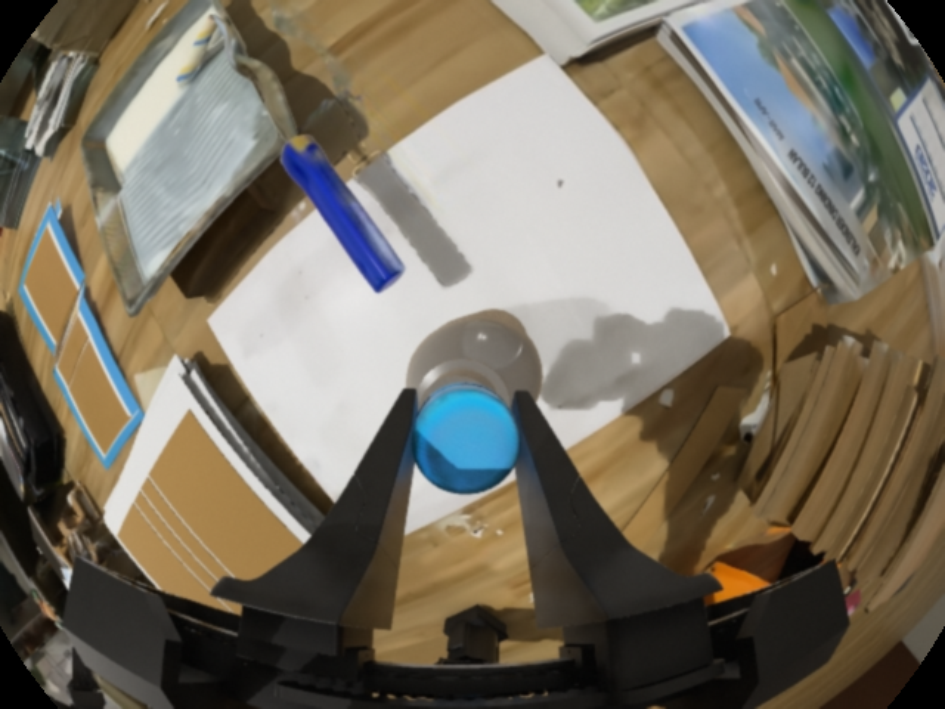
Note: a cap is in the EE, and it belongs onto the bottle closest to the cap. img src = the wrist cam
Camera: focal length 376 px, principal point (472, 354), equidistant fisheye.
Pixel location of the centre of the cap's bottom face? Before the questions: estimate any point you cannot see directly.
(464, 432)
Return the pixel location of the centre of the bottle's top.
(457, 413)
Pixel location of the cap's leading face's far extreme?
(453, 477)
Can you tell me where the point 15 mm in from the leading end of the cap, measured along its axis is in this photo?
(467, 444)
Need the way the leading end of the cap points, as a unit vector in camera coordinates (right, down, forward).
[-0.07, -0.03, 1.00]
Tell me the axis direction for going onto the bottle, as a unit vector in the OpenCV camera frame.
[0.07, -0.20, 0.98]
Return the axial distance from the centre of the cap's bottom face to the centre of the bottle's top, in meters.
0.0068 m
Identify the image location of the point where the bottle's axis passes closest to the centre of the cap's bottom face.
(454, 420)
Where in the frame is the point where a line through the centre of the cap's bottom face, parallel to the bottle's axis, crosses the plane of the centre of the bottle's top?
(466, 424)
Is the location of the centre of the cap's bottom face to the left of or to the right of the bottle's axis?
Right
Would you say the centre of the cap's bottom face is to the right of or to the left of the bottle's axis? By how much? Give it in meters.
Right, 0.0039 m
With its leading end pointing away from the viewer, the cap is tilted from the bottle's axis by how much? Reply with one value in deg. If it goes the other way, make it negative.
11.4
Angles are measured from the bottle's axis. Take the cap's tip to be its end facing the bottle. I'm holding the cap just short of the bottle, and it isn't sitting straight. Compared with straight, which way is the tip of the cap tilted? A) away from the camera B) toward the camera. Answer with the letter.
A
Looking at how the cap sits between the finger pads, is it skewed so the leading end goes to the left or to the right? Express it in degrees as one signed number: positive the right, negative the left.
-1.2
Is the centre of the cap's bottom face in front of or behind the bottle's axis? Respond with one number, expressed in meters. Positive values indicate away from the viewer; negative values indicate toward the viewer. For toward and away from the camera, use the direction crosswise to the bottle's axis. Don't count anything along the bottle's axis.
0.0028
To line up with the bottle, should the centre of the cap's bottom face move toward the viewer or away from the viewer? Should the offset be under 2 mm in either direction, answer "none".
Toward
